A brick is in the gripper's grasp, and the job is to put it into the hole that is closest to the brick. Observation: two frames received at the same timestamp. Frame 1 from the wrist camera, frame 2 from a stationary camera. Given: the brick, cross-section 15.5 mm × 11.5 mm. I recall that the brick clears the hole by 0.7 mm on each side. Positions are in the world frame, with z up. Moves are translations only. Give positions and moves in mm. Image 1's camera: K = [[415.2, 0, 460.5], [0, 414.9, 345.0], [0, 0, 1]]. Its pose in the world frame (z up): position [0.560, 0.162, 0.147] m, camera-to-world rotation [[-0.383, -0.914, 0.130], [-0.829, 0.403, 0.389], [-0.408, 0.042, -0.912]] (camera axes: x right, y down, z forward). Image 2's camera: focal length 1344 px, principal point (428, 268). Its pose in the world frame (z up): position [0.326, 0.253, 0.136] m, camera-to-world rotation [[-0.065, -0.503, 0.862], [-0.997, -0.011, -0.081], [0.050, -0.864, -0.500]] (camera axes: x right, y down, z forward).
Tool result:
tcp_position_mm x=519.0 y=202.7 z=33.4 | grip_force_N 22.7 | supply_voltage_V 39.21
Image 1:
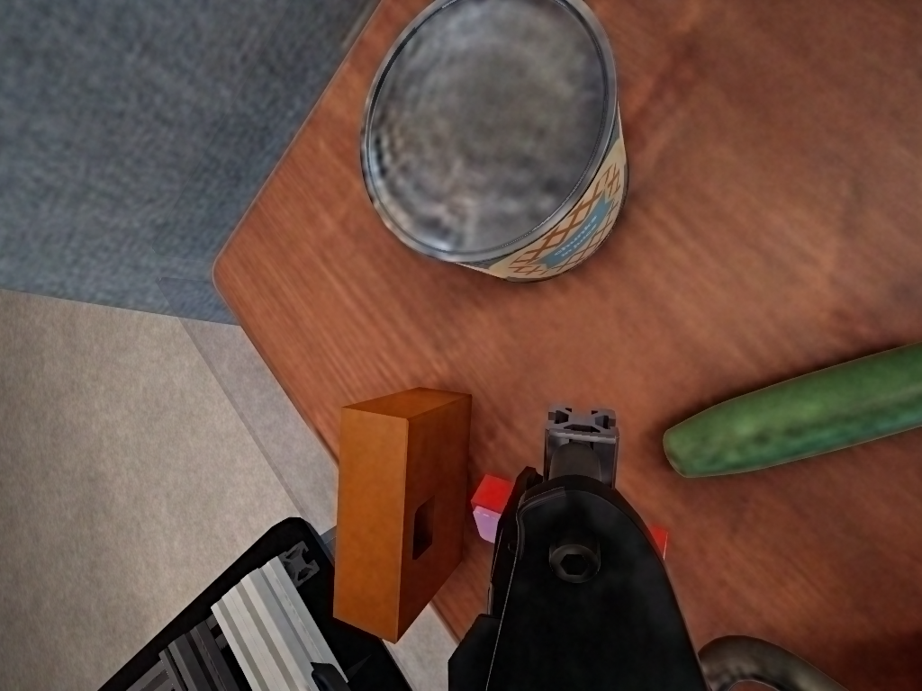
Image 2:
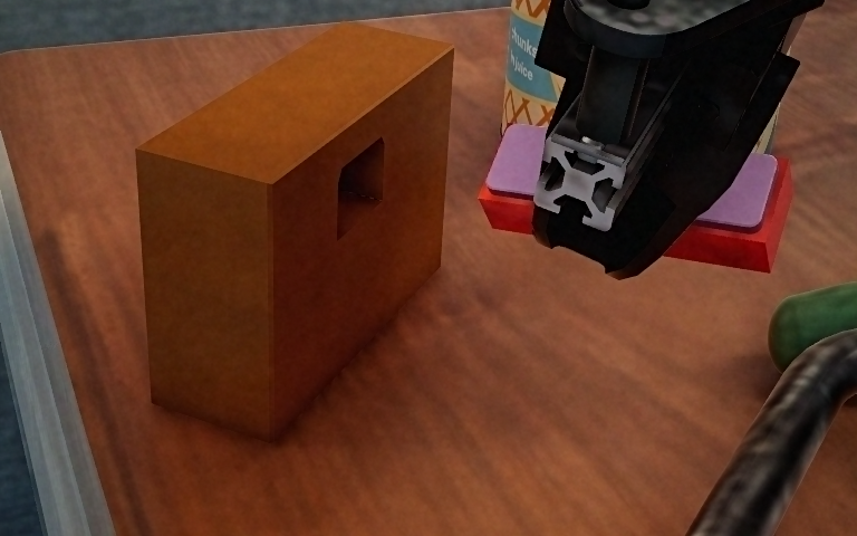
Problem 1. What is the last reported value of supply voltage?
39.21 V

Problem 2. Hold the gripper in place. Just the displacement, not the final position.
x=0.0 y=0.0 z=0.0

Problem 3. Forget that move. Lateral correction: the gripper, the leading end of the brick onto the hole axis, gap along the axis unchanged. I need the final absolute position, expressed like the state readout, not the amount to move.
x=507.9 y=208.8 z=31.2
